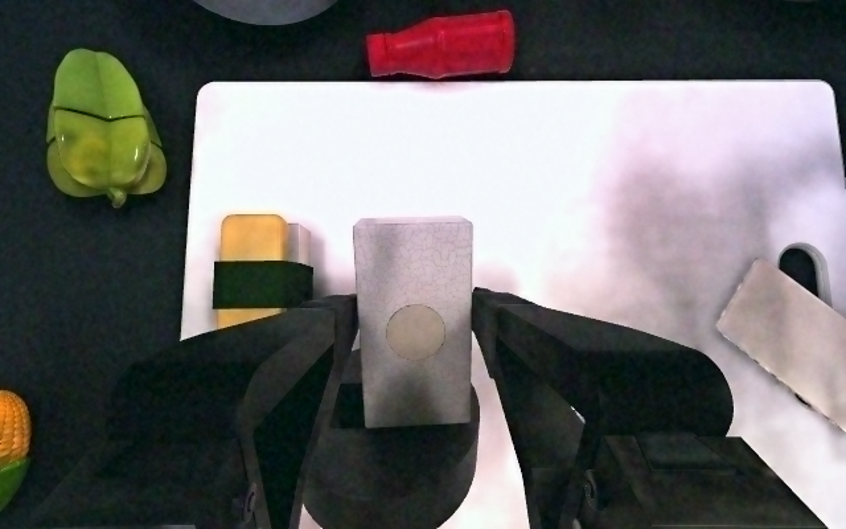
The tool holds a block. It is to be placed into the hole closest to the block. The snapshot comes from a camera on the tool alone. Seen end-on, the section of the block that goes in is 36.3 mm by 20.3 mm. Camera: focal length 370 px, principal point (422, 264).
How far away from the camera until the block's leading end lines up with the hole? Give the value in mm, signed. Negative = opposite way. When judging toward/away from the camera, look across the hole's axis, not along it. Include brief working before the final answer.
Leading end at (417, 408), hole at (384, 403)
Gap along the axis ≈ 2.9 mm
Pushed straight in, it lands at (417, 414)
Its miss has a component of 14.1 px toward the camera
Scale that way ≈ 2.09 px/mm
Offset = 14.1 / 2.09 = 6.7 mm
Answer: 6.7
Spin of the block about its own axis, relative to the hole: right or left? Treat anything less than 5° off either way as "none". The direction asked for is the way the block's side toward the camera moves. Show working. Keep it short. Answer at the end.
Across its leading end, its midline runs from (367, 411) to (466, 406)
Matched to the hole, that would run from (367, 410) to (466, 407)
So it's rolled about 2° right
Answer: none
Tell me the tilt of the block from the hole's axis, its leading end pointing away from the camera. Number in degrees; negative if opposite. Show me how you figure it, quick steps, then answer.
Leading end at (417, 408)
50 mm back along its center line: (413, 277)
If it were straight, that would be at (413, 291)
The difference has a component of 17.4 px away from the camera
At about 1.54 px/mm, that's 17.4 / 1.54 = 11.3 mm
Its rear end leans asin(11.3 / 50) = 13° that way, so its leading end points toward the camera
Answer: -13
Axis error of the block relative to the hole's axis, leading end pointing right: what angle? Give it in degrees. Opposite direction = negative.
-1
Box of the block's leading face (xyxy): [364, 391, 471, 429]
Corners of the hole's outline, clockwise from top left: (339, 383), (432, 381), (435, 425), (328, 428)
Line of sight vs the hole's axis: 43°
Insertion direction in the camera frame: [0.01, 0.90, 0.45]
